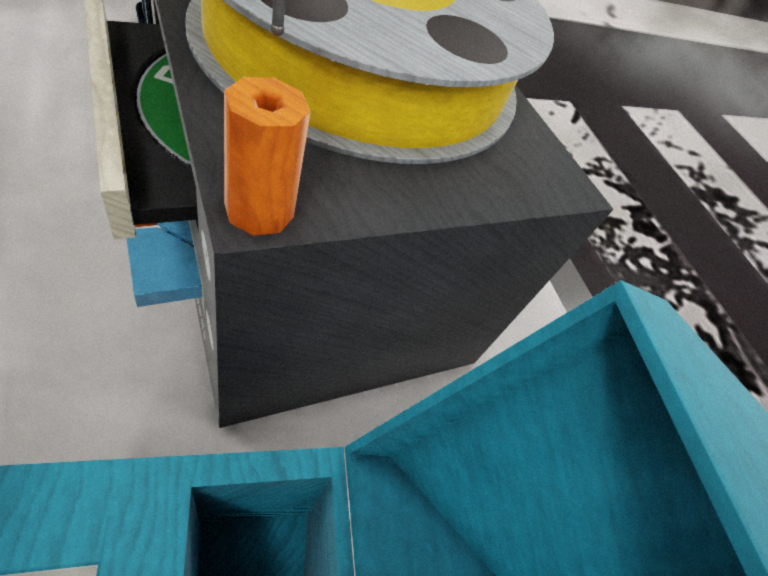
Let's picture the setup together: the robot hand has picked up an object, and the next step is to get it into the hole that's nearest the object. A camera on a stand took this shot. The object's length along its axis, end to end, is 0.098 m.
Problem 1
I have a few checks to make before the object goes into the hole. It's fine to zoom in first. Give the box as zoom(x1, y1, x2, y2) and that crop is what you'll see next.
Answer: zoom(180, 0, 350, 170)
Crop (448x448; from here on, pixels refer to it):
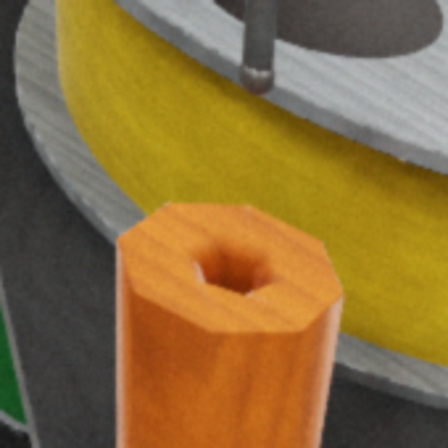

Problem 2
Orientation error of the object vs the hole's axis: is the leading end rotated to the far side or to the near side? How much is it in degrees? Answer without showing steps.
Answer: near side, 8 degrees

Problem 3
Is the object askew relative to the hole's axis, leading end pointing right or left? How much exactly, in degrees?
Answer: right, 1 degree

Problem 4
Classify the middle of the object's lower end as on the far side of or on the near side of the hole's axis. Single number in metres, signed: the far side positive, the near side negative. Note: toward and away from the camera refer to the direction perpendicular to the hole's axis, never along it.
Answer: 0.008

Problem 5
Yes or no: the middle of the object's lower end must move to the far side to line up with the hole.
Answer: no
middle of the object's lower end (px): x=255, y=94
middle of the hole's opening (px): x=232, y=264
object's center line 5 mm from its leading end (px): x=259, y=40
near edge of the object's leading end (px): x=255, y=100
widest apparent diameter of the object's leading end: 36 px
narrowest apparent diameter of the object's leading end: 13 px
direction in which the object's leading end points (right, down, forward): [-0.22, 0.68, 0.70]
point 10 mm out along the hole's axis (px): x=239, y=176
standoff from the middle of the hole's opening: 0.014 m
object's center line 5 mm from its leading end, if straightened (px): x=260, y=43
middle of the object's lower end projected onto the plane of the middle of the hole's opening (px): x=244, y=224
